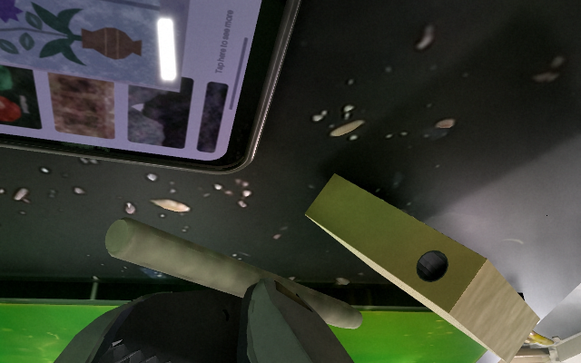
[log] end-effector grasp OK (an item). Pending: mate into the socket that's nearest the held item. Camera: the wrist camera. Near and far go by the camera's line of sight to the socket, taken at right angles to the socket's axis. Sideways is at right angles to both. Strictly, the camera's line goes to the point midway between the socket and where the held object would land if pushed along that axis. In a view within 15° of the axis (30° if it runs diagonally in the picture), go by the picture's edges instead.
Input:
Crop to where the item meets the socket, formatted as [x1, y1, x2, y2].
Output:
[280, 143, 500, 363]
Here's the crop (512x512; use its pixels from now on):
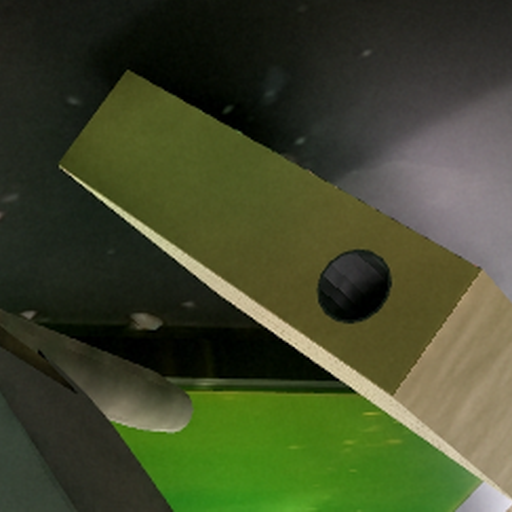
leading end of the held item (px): (182, 413)
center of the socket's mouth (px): (353, 285)
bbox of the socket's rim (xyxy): [320, 252, 388, 320]
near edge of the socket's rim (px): (380, 304)
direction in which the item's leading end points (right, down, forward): [0.57, 0.35, 0.75]
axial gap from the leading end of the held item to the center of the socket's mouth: 15.9 mm
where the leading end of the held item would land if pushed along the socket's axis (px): (254, 460)

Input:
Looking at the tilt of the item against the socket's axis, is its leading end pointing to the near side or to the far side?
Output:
far side

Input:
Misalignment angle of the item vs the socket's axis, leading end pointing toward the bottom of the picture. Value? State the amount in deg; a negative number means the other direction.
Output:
-6

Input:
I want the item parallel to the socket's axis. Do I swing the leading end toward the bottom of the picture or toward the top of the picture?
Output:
down
